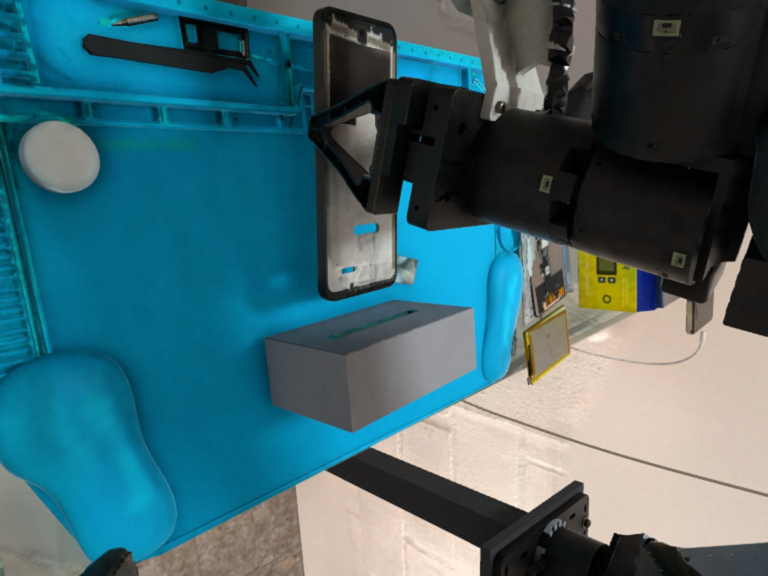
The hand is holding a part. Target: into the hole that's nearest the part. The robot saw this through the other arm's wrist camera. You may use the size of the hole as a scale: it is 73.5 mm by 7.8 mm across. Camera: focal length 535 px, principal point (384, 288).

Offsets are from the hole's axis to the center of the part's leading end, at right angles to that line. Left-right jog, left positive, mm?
-9 mm
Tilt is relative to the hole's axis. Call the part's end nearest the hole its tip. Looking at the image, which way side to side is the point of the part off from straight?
Left
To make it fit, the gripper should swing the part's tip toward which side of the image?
Right
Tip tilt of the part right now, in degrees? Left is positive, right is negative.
+4°
